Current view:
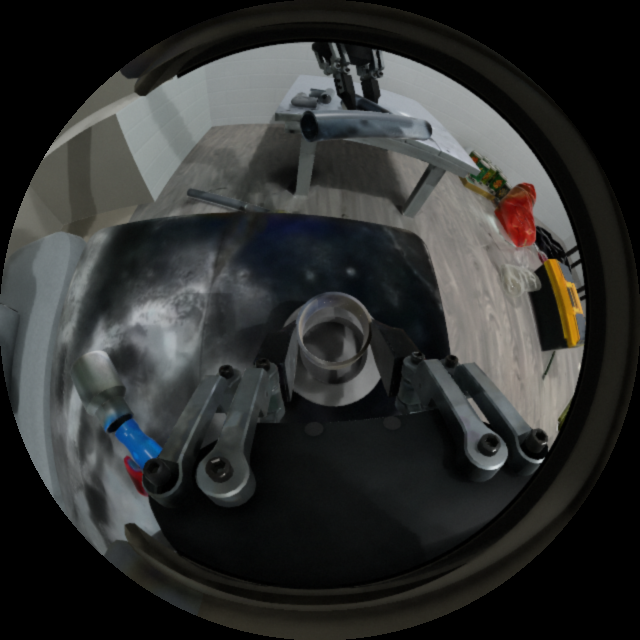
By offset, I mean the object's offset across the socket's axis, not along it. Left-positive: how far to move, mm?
-2.3 mm
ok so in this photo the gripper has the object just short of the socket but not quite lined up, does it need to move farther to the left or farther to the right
farther to the right
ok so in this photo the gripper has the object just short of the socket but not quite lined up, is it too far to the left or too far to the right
too far to the left
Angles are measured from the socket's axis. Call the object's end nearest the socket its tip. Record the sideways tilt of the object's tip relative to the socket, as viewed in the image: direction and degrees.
Right, 10°
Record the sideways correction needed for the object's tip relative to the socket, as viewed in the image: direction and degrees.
Left, 10°
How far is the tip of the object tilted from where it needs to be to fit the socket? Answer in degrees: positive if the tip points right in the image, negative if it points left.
+10°
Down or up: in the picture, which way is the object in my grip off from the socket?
up
